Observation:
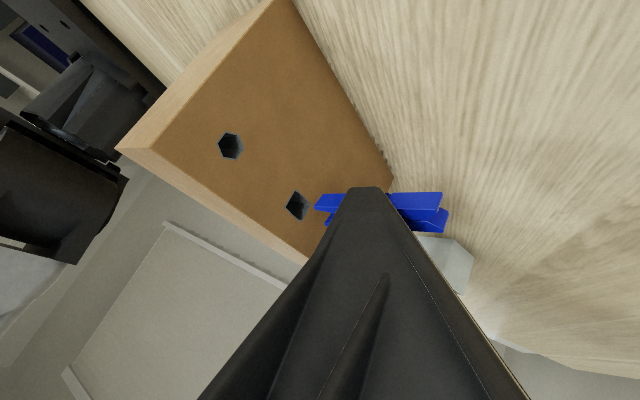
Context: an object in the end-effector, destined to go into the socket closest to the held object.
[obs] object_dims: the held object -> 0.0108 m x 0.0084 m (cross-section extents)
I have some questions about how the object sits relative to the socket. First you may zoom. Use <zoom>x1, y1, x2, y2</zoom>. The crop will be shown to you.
<zoom>270, 140, 460, 330</zoom>
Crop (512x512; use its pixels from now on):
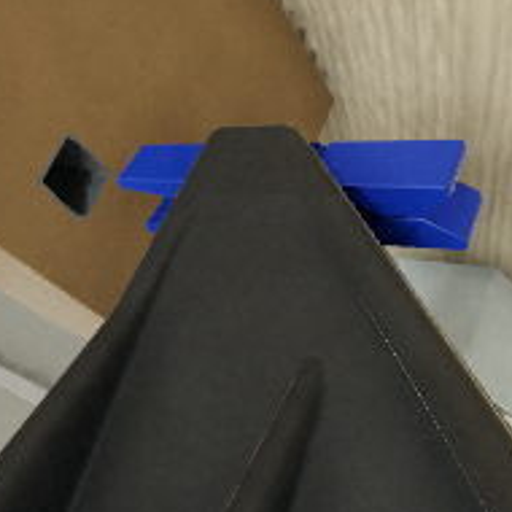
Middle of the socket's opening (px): [76, 177]
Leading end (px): [145, 188]
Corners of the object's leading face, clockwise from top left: [141, 143], [172, 197], [148, 233], [114, 179]
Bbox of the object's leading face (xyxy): [114, 143, 172, 233]
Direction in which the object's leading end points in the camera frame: [-0.75, 0.01, 0.67]
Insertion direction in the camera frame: [-0.72, -0.13, 0.68]
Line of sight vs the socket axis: 43°
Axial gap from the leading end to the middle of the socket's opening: 17.8 mm
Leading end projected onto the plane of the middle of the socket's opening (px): [65, 172]
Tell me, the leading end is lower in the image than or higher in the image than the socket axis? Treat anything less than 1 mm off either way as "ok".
ok
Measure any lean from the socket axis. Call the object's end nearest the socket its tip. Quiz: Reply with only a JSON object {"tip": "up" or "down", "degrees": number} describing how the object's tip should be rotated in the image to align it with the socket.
{"tip": "up", "degrees": 8}
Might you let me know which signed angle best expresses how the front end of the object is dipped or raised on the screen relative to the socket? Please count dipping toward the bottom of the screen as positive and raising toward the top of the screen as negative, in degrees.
+8°
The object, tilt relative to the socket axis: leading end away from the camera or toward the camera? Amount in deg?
0°
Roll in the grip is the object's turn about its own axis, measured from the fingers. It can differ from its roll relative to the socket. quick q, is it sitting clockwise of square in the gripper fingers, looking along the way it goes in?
yes
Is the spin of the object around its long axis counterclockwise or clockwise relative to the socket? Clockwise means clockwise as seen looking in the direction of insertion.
Clockwise
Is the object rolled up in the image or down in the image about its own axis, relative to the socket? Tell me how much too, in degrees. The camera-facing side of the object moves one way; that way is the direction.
Up, 17°
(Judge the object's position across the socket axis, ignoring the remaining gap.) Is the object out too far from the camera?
No
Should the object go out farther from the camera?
Yes
